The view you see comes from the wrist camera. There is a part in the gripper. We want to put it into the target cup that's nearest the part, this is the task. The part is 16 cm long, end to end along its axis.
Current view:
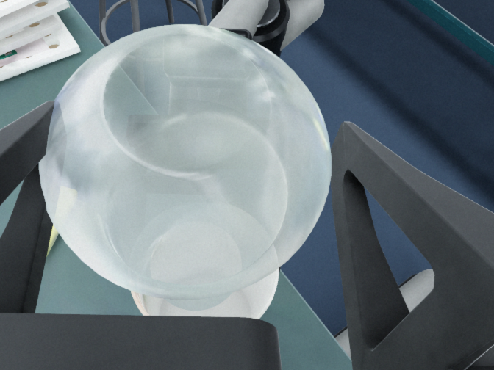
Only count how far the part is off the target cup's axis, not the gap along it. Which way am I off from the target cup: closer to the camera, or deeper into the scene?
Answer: Closer to the camera.
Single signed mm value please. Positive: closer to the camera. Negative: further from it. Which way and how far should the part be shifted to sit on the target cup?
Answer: -1.5
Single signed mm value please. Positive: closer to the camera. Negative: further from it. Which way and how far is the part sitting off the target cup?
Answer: 1.5
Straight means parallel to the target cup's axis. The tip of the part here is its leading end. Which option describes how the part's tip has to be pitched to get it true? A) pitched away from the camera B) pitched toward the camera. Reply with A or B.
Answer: B
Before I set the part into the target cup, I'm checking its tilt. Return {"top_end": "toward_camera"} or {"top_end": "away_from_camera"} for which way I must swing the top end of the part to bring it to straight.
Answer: {"top_end": "away_from_camera"}
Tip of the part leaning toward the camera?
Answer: No
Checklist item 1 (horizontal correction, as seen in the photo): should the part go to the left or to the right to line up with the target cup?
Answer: Right
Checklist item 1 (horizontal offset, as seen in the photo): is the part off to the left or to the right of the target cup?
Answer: Left
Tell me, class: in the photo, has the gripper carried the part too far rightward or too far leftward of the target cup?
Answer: It has carried it too far leftward.
